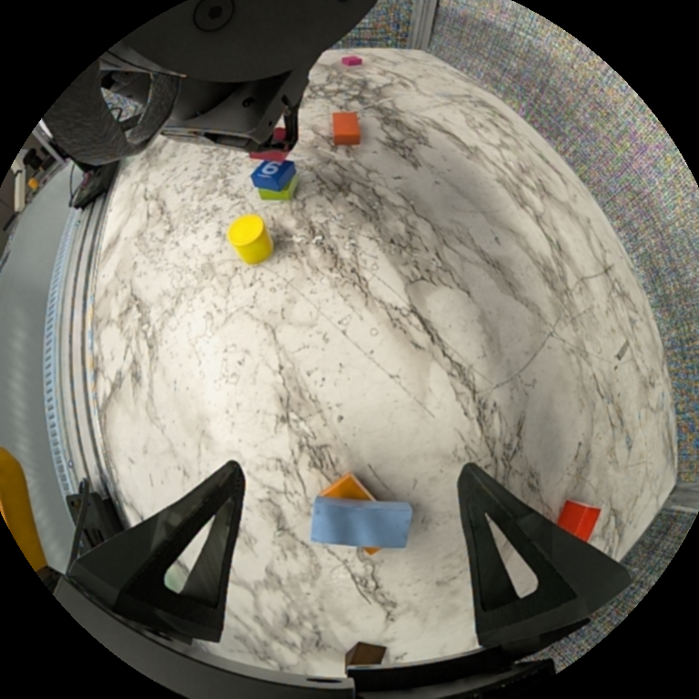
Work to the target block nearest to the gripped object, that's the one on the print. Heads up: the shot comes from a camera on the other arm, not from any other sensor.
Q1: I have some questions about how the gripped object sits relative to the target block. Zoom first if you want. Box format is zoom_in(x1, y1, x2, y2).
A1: zoom_in(230, 100, 330, 200)
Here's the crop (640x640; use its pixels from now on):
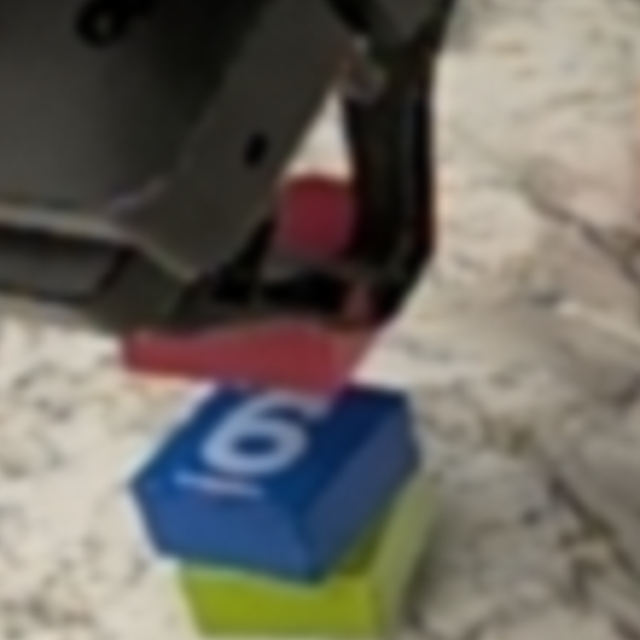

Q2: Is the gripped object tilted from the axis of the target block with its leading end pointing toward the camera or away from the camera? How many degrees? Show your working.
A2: If it were straight, the gripped object would be seen about 57° from end-on
It's seen about 52° from end-on
Its upper end leans 57 - 52 = 5° toward the camera, so its leading end points away from the camera
So: away, 5°

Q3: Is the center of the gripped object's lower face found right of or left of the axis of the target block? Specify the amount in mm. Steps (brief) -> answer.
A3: Leading end at (277, 319), target block at (266, 432)
Gap along the axis ≈ 20.2 mm
Pushed straight on, it lands at (305, 428)
Its miss has a component of 39.4 px right
Scale that way ≈ 7.29 px/mm
Offset = 39.4 / 7.29 = 5.4 mm
So: right, 5.4 mm

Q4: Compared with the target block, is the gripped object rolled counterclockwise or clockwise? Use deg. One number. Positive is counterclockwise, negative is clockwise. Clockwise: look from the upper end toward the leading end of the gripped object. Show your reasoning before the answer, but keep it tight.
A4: Across its leading end, its midline runs from (176, 308) to (384, 333)
Matched to the target block, that would run from (183, 300) to (377, 341)
So it's rolled about 7° counterclockwise
So: +7

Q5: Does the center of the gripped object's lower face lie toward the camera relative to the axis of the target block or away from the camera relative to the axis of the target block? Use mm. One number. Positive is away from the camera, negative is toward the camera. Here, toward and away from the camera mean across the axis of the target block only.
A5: -1.9

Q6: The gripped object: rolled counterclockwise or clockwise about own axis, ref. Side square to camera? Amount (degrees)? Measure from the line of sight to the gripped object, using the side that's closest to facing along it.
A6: clockwise, 32°
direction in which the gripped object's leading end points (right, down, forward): [-0.08, 0.14, 0.99]
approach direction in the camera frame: [-0.01, 0.21, 0.98]
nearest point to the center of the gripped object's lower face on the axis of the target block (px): (235, 324)
